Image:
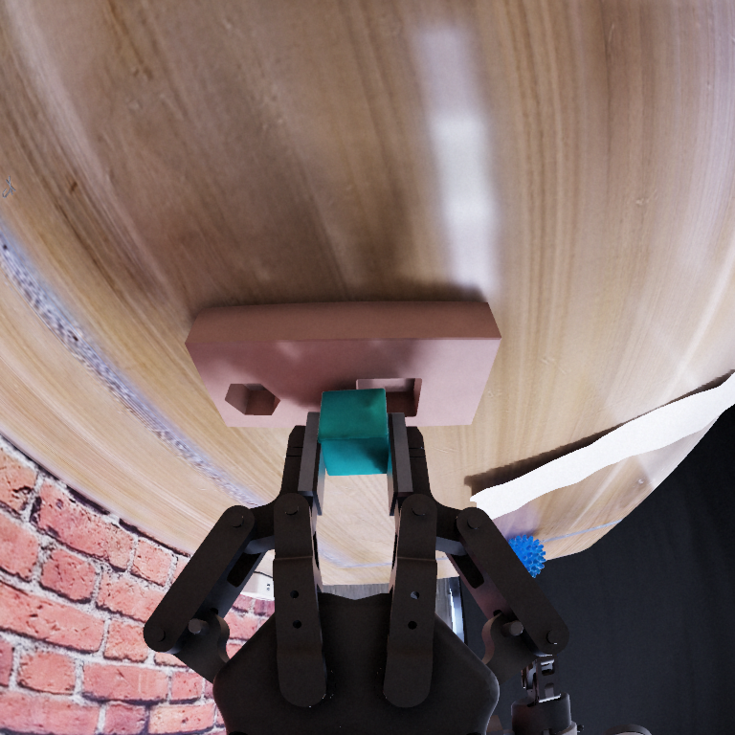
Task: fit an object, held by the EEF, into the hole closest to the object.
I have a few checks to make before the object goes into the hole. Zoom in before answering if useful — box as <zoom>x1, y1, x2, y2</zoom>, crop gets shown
<zoom>240, 280, 480, 520</zoom>
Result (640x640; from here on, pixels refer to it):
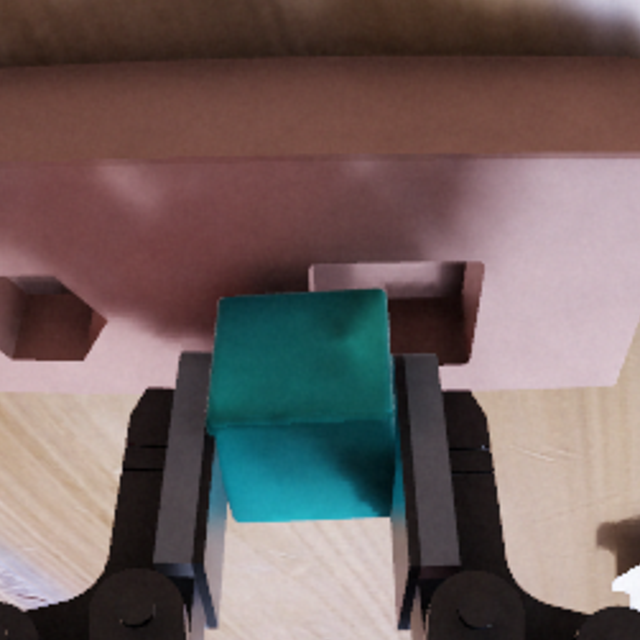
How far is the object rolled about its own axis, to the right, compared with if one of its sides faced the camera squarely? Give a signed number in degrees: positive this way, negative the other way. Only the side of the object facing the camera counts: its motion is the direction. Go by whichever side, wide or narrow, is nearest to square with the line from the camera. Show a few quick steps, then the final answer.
Across its leading end, its midline runs from (229, 350) to (389, 341)
Square to the camera, that would run from (229, 344) to (389, 347)
So it's rolled about 6° to the left
Answer: -6
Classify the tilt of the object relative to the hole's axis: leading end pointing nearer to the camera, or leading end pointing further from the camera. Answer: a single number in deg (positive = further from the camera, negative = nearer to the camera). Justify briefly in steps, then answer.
If it were straight, the object would be seen about 54° from end-on
It's seen about 48° from end-on
Its back end leans 54 - 48 = 6° nearer to the camera, so its leading end points further from the camera
Answer: 6
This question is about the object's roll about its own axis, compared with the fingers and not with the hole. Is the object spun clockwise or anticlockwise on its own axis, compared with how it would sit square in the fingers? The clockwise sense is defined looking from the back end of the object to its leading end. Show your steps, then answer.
Across its leading end, its midline runs from (229, 350) to (389, 341)
Square in the fingers, that would run from (229, 345) to (389, 346)
So it's rolled about 5° anticlockwise
Answer: anticlockwise
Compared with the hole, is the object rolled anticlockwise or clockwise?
anticlockwise
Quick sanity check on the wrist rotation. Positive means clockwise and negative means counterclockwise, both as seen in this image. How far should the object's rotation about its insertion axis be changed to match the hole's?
3°
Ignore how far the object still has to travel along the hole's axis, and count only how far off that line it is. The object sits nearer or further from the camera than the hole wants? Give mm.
Further, 1.8 mm.
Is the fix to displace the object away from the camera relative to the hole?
No
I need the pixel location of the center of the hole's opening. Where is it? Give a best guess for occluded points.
(394, 318)
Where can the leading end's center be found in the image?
(309, 346)
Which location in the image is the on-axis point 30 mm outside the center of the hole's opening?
(403, 480)
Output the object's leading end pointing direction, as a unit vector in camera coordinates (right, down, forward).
[-0.01, -0.66, 0.75]
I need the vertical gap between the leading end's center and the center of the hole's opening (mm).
4.0
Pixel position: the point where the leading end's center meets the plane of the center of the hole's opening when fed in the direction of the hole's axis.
(309, 326)
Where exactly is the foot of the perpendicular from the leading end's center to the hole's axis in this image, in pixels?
(395, 338)
